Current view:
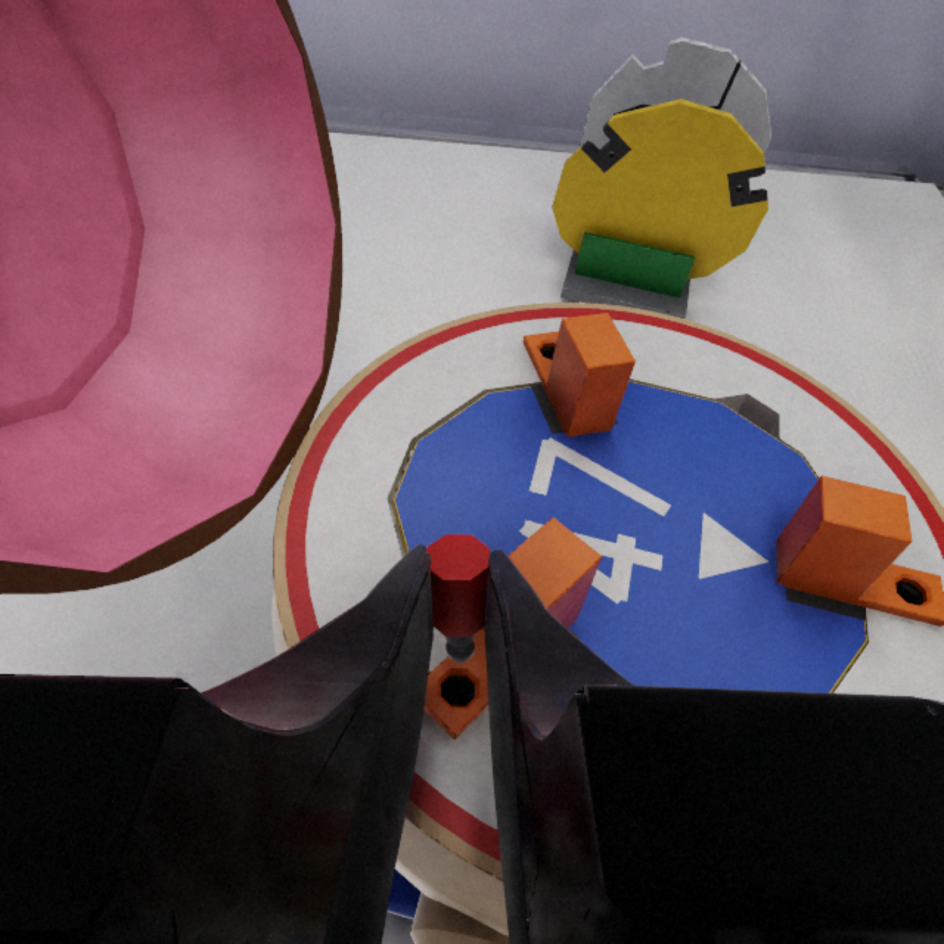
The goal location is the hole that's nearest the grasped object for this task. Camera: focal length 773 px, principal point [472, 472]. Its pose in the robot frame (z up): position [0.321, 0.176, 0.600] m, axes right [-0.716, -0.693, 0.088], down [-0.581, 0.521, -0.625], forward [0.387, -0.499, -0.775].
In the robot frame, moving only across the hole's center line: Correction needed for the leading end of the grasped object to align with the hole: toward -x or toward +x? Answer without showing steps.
-x
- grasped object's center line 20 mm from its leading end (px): [458, 597]
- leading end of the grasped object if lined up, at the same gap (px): [461, 670]
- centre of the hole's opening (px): [458, 688]

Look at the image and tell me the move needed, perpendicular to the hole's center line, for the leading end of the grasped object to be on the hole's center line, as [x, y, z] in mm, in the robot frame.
[-1.8, 1.4, 0.0]

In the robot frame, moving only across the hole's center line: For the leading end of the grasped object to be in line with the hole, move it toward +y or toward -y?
+y

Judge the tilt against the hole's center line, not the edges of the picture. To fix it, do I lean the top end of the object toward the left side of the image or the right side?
Right side

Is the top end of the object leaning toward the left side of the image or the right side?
Left side

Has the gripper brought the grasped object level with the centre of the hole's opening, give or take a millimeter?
no
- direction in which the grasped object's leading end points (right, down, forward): [0.01, 0.77, 0.64]

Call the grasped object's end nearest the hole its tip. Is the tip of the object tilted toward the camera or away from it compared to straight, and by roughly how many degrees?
Toward the camera, 11°

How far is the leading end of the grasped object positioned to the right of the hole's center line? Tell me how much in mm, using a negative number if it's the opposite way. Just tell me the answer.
-0.6
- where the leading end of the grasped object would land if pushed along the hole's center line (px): [457, 678]
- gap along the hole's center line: 9.3 mm
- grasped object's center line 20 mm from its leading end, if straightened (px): [468, 614]

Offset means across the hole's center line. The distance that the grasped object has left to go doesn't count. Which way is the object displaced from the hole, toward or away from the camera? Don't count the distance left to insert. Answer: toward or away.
away

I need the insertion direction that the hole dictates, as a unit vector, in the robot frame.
[0.00, 0.00, -1.00]
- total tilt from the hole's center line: 13°
